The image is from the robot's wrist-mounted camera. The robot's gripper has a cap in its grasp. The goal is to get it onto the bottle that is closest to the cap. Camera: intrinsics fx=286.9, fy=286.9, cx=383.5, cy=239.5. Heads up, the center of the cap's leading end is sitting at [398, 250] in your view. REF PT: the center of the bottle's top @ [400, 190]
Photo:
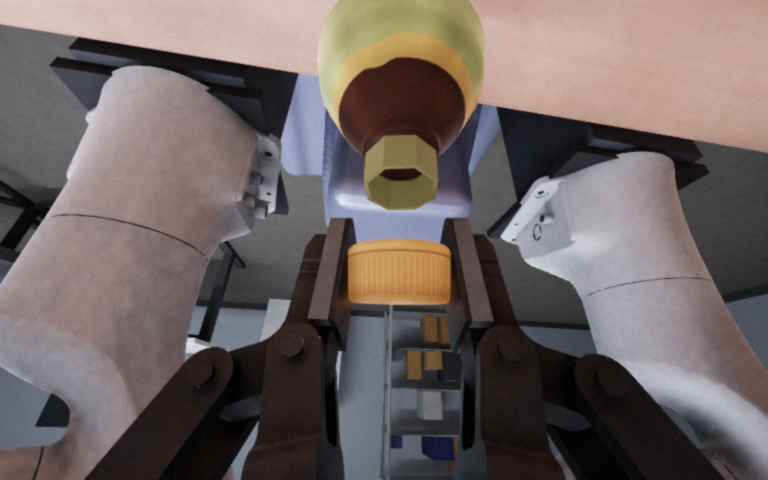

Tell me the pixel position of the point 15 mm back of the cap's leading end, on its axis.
[398, 298]
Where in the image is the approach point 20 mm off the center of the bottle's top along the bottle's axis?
[400, 241]
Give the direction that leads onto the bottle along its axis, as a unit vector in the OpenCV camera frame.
[0.03, -0.89, 0.46]
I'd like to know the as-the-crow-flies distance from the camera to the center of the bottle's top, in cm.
10.1 cm
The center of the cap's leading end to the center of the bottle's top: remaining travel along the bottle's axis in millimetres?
21.9 mm
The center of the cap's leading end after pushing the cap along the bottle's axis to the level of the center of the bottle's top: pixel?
[399, 193]
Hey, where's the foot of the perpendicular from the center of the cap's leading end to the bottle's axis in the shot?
[400, 247]
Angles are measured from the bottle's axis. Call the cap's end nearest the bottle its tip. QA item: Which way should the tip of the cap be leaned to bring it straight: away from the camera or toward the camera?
The tip should be leaned 13° away from the camera.
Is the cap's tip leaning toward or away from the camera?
It's leaning toward the camera.
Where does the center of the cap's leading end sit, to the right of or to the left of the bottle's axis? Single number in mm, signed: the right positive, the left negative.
-0.5
